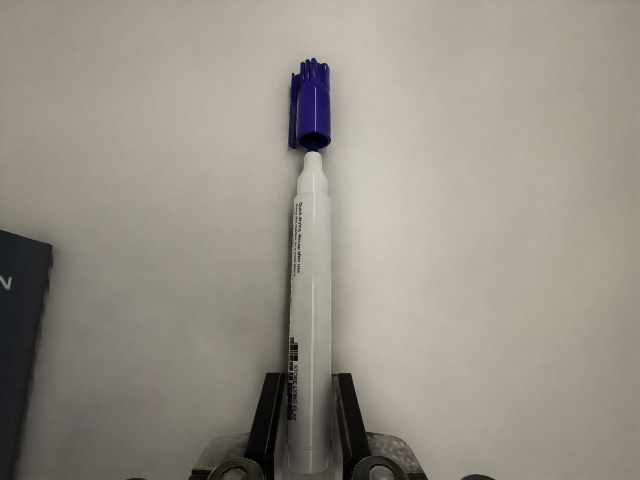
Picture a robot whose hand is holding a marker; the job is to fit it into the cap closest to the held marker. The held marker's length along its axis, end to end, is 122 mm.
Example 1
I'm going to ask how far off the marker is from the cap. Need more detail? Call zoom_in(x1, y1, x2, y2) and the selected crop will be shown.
zoom_in(260, 110, 360, 210)
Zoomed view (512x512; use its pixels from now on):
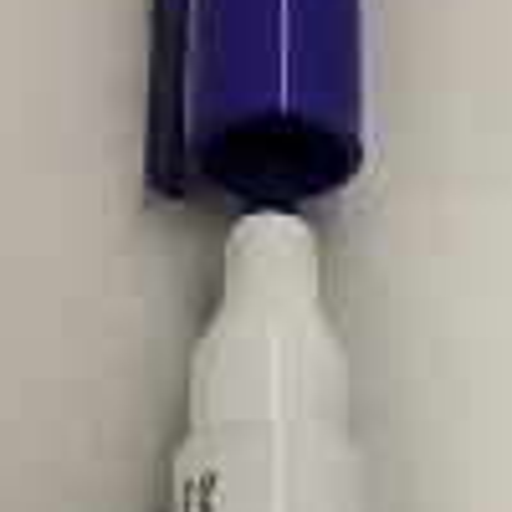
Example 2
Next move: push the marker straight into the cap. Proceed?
Not yet. Tilt the marker's rear end 5° farther from the camera, pivoting on its leading end. Then guide it straight in.
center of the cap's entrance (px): (274,159)
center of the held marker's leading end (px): (272,162)
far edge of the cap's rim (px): (274,198)
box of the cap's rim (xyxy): [199, 116, 349, 198]
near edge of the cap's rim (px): (274,116)
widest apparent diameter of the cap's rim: 150 px
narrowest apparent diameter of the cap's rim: 81 px
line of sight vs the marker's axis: 54°
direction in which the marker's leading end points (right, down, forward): [0.01, -0.95, 0.32]
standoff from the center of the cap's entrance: 1.5 mm
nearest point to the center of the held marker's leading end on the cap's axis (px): (274,174)
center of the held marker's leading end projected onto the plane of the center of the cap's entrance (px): (272,146)
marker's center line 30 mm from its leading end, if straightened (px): (269,491)
